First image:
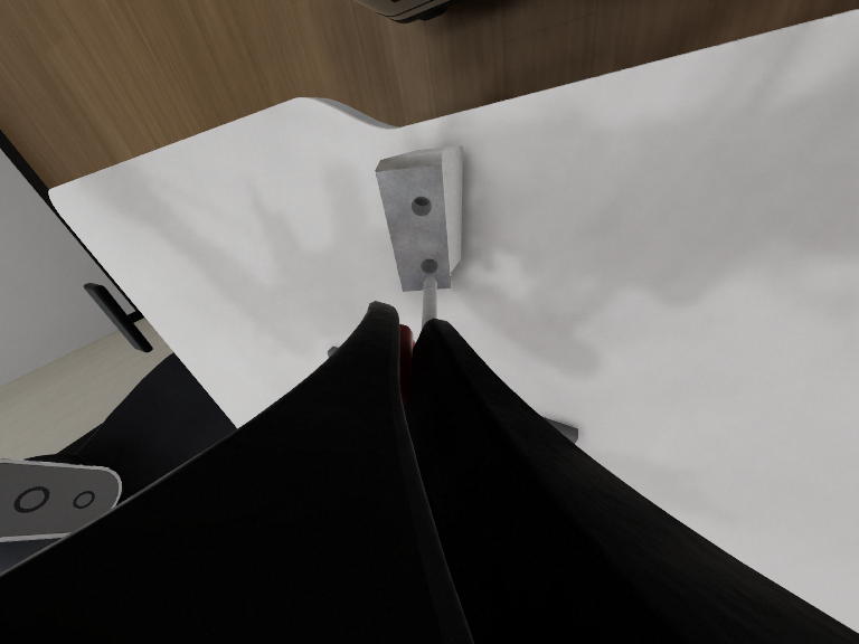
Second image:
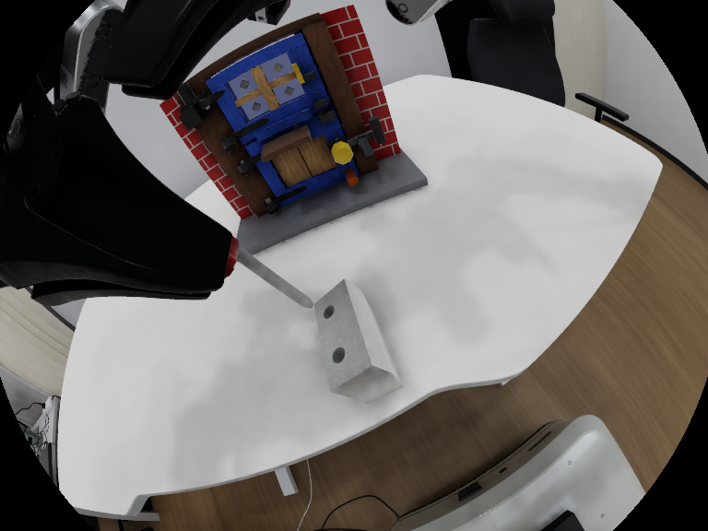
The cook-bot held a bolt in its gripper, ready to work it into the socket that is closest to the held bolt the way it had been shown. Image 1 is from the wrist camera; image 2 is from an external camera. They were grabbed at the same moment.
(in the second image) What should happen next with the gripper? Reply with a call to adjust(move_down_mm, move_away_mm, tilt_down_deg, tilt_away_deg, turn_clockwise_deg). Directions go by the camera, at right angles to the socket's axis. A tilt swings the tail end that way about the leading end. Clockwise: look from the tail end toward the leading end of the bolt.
adjust(-1.8, 1.0, 3, -4, 0)
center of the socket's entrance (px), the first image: (429, 266)
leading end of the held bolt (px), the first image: (430, 277)
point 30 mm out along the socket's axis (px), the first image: (427, 307)
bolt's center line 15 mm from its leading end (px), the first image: (429, 301)
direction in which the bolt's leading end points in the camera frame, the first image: [0.02, -0.77, 0.64]
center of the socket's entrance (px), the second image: (328, 312)
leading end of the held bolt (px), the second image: (312, 306)
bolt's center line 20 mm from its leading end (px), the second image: (282, 285)
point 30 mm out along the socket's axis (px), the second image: (286, 286)
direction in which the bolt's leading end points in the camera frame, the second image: [0.66, 0.57, 0.49]
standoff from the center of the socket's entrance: 12 mm
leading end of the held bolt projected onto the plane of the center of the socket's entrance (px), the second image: (328, 315)
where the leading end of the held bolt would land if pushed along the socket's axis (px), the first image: (431, 262)

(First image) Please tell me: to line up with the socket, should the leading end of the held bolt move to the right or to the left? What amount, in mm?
1 mm left

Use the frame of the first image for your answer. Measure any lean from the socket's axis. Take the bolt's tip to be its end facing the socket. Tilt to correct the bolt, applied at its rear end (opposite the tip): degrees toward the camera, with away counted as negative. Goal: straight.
5.1°

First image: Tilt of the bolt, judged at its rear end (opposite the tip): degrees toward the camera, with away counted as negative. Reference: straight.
-5.1°
